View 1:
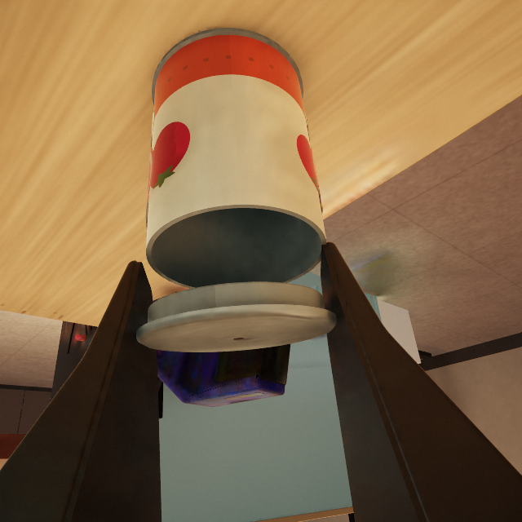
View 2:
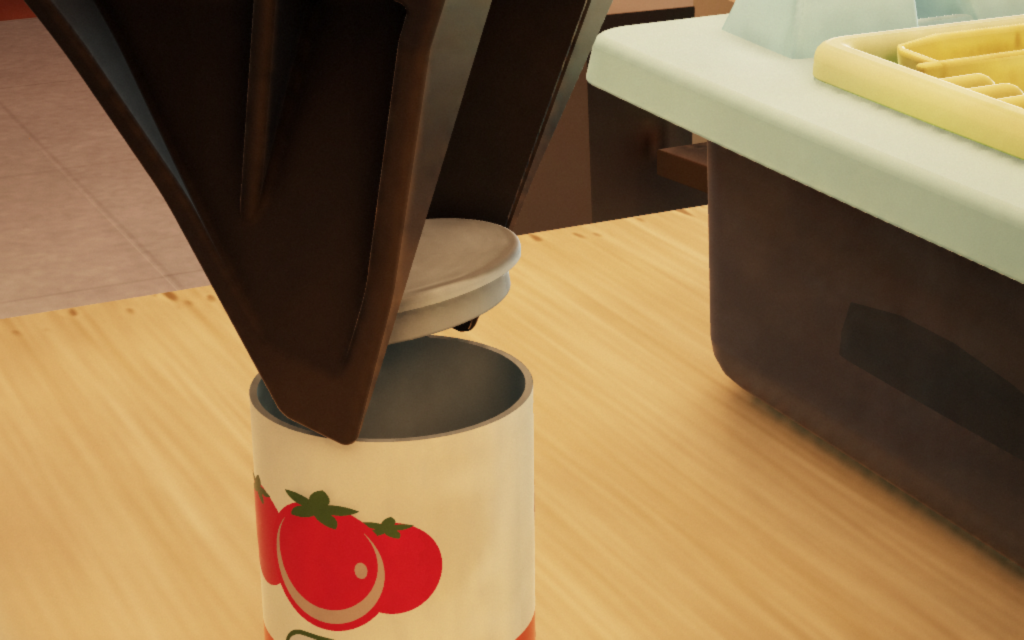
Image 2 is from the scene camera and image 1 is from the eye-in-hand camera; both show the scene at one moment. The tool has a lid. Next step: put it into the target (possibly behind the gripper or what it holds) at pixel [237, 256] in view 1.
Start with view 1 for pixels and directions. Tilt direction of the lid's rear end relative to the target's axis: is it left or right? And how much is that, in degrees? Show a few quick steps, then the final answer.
Leading end at (236, 307)
10 mm back along its center line: (239, 349)
If it were straight, that would be at (239, 347)
The difference has a component of 0.6 px right
At about 4.35 px/mm, that's 0.6 / 4.35 = 0.1 mm
Its rear end leans asin(0.1 / 10) = 1° that way, so its leading end points left
Answer: Right, 1°
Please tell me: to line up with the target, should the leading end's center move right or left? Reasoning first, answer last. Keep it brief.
Leading end at (236, 307), target at (237, 256)
Gap along the axis ≈ 12.5 mm
Pushed straight in, it lands at (234, 260)
Its miss has a component of 3.8 px left
Scale that way ≈ 3.99 px/mm
Offset = 3.8 / 3.99 = 1.0 mm
Answer: Right
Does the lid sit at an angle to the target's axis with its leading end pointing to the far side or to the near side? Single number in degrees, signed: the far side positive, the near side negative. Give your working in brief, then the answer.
If it were straight, the lid would be seen about 68° from end-on
It's seen about 76° from end-on
Its rear end leans 76 - 68 = 8° to the far side, so its leading end points to the near side
Answer: -8
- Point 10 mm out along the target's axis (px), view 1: (240, 293)
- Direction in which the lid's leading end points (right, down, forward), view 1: [-0.09, -0.94, 0.33]
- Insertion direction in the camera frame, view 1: [-0.08, -0.88, 0.46]
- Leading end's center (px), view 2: (379, 305)
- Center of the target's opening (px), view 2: (391, 384)
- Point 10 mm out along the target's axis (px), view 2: (389, 324)
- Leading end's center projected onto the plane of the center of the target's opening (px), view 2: (382, 380)
